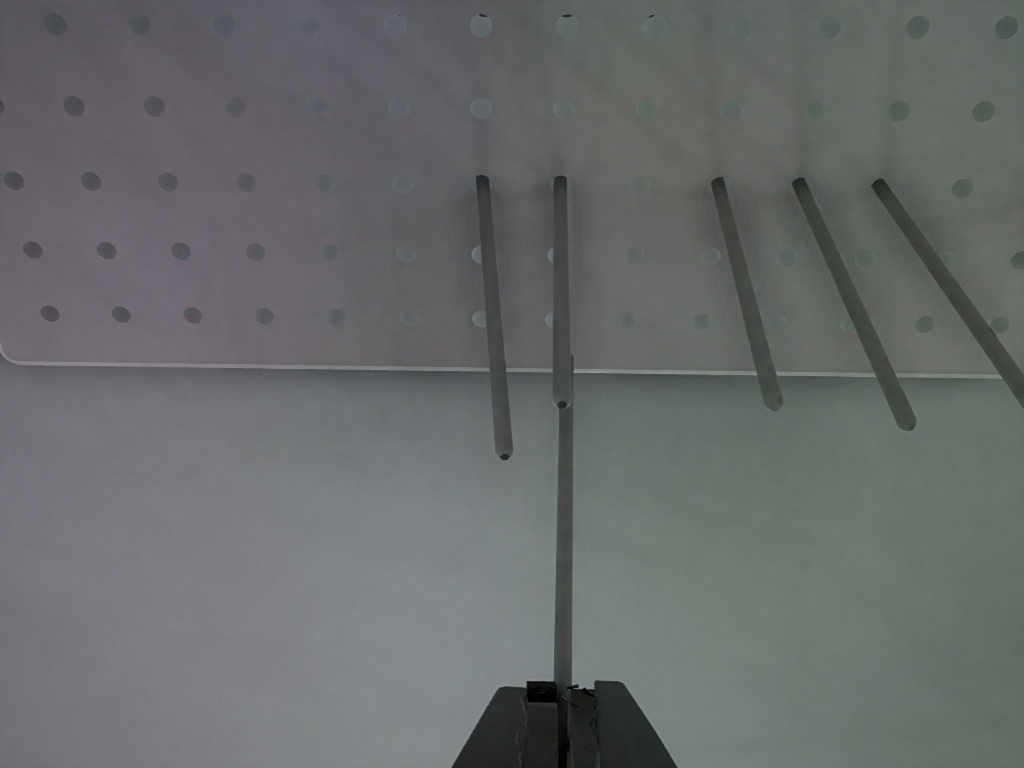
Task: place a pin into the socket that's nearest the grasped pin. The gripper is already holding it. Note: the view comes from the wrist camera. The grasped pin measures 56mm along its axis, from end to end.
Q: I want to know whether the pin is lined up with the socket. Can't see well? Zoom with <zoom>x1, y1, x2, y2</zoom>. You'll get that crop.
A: <zoom>380, 230, 750, 600</zoom>
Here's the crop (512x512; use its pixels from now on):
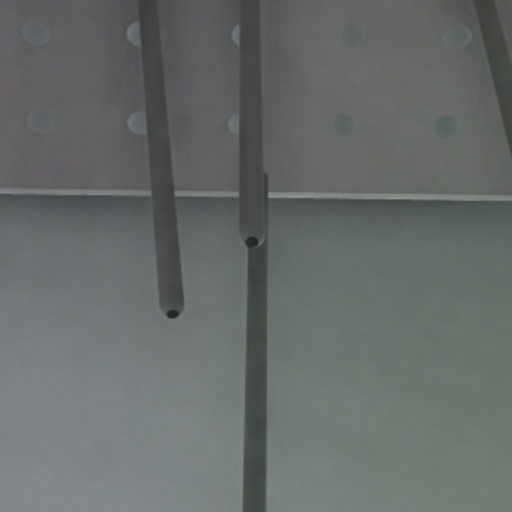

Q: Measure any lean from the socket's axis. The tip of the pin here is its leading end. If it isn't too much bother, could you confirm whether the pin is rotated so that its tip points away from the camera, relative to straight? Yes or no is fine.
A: No

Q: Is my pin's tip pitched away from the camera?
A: No.

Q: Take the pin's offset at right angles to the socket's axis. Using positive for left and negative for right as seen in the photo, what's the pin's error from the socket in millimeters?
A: -1.5 mm

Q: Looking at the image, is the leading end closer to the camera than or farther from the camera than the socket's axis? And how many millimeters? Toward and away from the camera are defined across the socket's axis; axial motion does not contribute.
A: closer, 2.3 mm

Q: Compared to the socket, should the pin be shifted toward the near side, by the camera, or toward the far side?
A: Toward the far side, 2.3 mm.

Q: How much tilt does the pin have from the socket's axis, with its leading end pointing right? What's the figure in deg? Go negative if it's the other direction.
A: 1.1

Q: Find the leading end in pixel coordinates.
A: (258, 173)

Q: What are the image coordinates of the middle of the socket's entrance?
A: (241, 124)

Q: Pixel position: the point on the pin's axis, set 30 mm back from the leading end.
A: (255, 434)

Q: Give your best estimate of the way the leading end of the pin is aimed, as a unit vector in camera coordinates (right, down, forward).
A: [0.05, -0.67, 0.74]

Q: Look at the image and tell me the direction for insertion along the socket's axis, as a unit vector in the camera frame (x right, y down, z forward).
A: [0.03, -0.56, 0.83]

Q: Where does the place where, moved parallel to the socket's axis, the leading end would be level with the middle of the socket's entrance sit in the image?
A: (257, 103)

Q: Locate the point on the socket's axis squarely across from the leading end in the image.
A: (241, 195)
